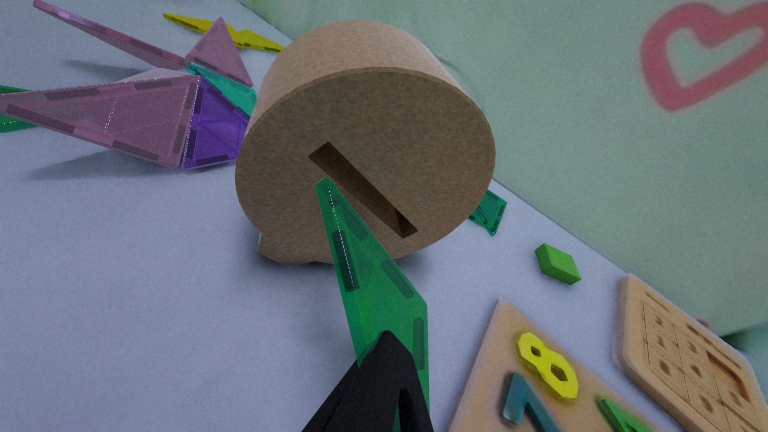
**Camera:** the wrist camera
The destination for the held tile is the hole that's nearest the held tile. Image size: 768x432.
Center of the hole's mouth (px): (374, 201)
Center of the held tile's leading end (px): (377, 249)
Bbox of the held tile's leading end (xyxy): [318, 176, 426, 306]
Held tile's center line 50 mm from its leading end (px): (345, 371)
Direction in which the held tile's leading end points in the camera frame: [0.13, -0.47, 0.87]
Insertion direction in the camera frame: [-0.17, -0.75, 0.64]
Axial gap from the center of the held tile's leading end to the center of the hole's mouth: 27 mm
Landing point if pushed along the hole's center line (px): (368, 201)
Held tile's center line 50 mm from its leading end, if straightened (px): (405, 396)
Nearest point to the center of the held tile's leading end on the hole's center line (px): (384, 249)
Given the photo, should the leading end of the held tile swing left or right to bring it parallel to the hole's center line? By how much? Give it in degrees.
Left, 15 deg
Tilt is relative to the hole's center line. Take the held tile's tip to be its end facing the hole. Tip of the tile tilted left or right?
Right
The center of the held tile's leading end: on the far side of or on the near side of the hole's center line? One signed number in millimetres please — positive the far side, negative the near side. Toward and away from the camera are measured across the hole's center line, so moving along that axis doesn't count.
-1
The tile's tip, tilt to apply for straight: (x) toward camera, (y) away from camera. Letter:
x
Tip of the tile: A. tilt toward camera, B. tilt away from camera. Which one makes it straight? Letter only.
A
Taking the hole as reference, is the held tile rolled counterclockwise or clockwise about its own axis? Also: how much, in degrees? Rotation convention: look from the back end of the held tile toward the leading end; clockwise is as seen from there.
Counterclockwise, 1 deg
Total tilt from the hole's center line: 28 deg
